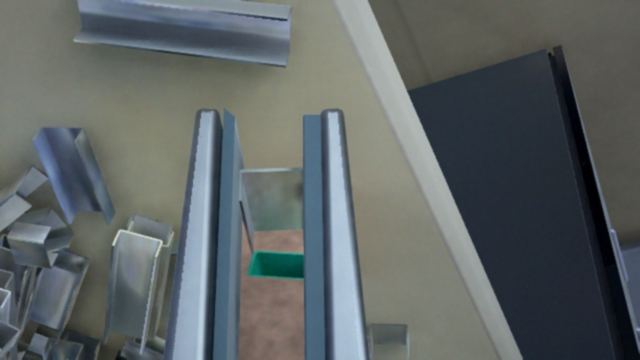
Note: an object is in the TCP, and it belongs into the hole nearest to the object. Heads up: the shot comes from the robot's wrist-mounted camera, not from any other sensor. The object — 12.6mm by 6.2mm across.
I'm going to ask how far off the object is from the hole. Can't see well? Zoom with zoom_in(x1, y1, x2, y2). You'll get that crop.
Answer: zoom_in(130, 20, 440, 330)
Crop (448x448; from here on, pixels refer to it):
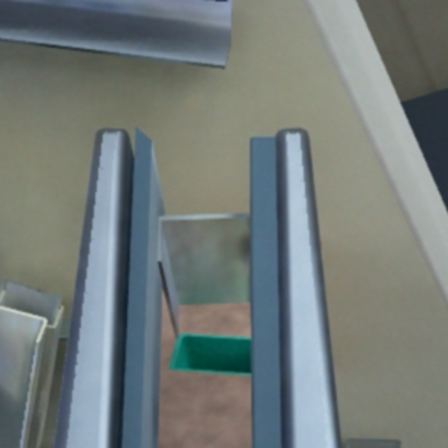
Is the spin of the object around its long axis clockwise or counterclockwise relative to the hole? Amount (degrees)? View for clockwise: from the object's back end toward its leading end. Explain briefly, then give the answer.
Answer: Across its leading end, its midline runs from (175, 320) to (254, 317)
Matched to the hole, that would run from (175, 313) to (254, 323)
So it's rolled about 10° counterclockwise
So: 10° counterclockwise
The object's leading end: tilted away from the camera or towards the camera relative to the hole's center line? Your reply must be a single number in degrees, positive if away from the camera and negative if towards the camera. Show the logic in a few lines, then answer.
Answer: If it were straight, the object would be seen about 44° from end-on
It's seen about 17° from end-on
Its back end leans 44 - 17 = 27° towards the camera, so its leading end points away from the camera
So: 27
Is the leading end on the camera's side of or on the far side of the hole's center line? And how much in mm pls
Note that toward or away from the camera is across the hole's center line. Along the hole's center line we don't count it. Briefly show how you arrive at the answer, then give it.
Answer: Leading end at (214, 318), hole at (218, 354)
Gap along the axis ≈ 11.7 mm
Pushed straight in, it lands at (221, 366)
Its miss has a component of 12.9 px towards the camera
Scale that way ≈ 4.49 px/mm
Offset = 12.9 / 4.49 = 2.9 mm
So: 2.9 mm to the camera's side
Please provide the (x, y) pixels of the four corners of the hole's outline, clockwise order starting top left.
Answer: (182, 335), (261, 340), (255, 373), (174, 368)
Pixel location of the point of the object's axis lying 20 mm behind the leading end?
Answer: (210, 276)
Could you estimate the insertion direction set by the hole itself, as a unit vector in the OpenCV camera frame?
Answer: [0.05, 0.75, 0.66]
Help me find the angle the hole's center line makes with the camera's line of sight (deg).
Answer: 42
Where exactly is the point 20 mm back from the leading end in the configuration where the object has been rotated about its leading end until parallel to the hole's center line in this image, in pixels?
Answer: (202, 224)
